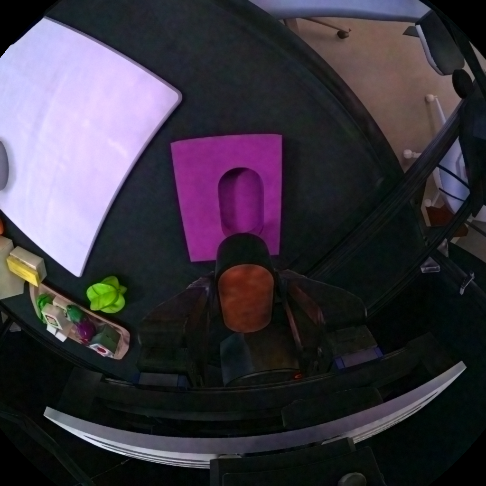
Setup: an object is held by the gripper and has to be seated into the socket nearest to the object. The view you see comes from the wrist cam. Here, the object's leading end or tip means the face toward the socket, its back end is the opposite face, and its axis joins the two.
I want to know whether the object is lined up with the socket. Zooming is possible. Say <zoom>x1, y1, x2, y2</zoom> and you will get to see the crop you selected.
<zoom>130, 70, 360, 300</zoom>
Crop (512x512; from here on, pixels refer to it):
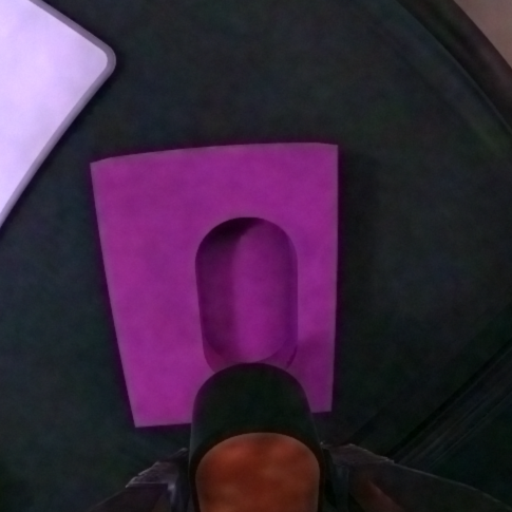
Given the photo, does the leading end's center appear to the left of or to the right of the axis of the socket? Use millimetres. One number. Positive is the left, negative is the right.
7
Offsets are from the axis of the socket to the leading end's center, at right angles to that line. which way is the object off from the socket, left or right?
left
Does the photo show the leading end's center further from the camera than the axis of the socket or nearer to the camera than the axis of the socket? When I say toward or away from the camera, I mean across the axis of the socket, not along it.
Further
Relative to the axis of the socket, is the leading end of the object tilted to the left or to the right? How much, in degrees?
Right, 1°
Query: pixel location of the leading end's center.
[252, 448]
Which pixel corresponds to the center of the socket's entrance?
[248, 306]
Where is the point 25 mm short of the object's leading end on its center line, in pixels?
[257, 500]
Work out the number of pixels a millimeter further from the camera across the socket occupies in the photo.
2.4
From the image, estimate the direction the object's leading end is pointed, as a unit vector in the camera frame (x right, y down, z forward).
[-0.06, -0.52, 0.85]
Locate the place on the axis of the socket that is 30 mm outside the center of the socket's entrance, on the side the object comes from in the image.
[255, 339]
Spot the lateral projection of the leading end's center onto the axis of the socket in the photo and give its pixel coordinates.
[259, 358]
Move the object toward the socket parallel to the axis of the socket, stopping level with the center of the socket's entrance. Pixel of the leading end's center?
[244, 384]
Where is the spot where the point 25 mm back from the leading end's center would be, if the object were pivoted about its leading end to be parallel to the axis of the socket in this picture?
[259, 500]
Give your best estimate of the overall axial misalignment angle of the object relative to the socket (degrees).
1°
